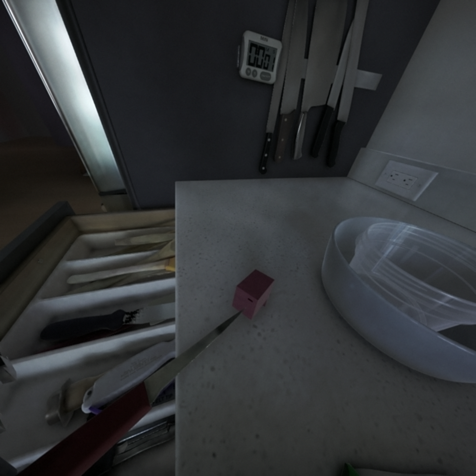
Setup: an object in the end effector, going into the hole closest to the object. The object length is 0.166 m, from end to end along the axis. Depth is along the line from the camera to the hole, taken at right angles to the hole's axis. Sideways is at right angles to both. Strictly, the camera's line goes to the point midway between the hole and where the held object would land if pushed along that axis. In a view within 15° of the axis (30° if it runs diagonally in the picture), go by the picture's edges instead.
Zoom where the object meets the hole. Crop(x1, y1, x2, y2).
crop(190, 260, 290, 360)
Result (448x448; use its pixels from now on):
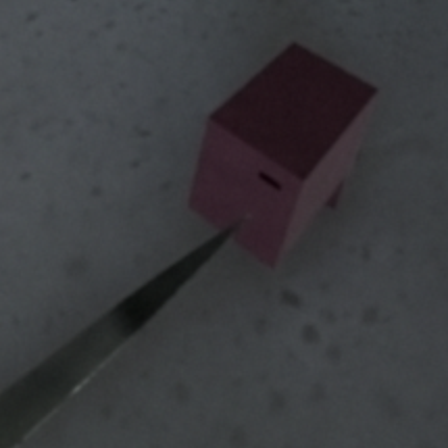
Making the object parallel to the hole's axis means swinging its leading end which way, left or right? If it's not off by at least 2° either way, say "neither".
Left
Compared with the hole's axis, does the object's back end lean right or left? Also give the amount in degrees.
Left, 8.1°
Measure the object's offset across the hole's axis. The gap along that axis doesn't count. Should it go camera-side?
Yes.
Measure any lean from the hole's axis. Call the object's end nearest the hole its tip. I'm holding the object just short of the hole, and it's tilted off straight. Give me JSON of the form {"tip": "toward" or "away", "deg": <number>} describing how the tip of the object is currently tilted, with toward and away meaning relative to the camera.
{"tip": "toward", "deg": 11.4}
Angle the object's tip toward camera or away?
away
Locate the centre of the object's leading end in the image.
(252, 212)
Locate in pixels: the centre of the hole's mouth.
(269, 180)
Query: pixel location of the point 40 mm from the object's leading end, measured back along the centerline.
(70, 363)
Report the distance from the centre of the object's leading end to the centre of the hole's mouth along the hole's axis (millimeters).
5.3 mm
